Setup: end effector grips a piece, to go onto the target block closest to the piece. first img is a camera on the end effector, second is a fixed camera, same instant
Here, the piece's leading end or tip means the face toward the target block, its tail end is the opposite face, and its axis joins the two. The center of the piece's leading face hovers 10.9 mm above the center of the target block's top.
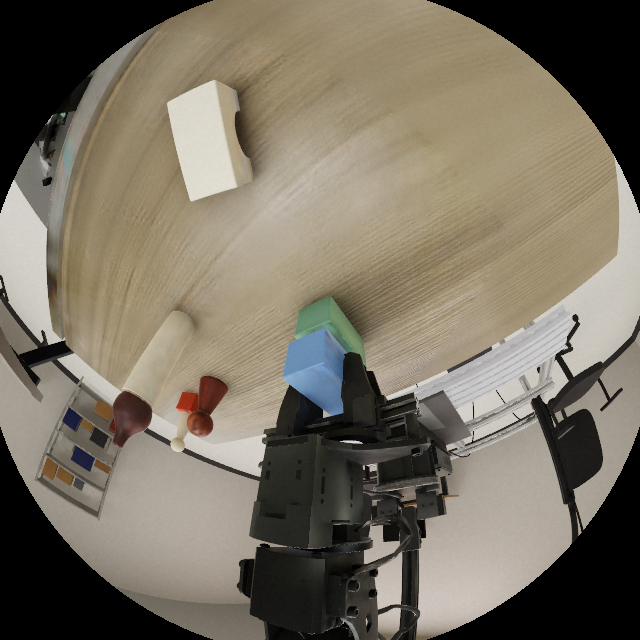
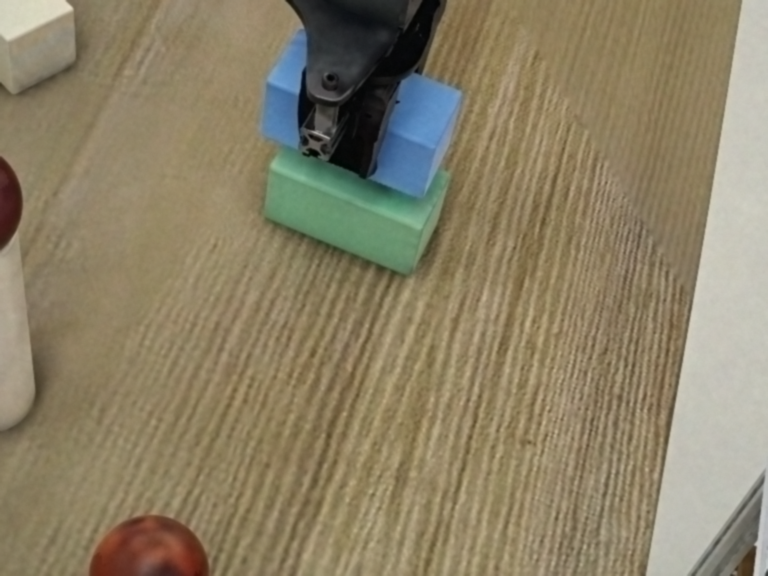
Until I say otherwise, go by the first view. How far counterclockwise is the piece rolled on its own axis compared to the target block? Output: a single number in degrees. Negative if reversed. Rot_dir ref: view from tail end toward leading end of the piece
-1
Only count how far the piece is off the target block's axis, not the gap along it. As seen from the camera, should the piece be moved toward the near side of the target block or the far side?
far
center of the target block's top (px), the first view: (332, 353)
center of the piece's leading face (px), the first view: (331, 361)
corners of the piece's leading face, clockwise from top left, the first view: (287, 342), (325, 325), (368, 377), (336, 388)
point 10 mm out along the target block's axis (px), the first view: (332, 364)
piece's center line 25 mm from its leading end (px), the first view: (331, 392)
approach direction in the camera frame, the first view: [0.05, -0.65, 0.76]
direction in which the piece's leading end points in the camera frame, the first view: [0.04, -0.65, 0.76]
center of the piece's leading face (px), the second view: (355, 140)
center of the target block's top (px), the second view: (360, 167)
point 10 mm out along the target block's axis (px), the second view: (363, 149)
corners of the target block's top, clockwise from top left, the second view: (299, 111), (451, 168), (423, 226), (267, 166)
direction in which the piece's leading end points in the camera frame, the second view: [-0.14, 0.57, 0.81]
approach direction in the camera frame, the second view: [-0.14, 0.58, 0.81]
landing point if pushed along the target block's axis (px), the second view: (351, 160)
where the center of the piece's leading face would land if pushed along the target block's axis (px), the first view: (331, 350)
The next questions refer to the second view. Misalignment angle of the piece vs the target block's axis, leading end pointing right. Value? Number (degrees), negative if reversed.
0
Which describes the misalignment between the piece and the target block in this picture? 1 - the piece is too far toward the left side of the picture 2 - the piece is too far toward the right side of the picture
1
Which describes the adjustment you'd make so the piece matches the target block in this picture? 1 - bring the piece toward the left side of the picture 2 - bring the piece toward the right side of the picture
2
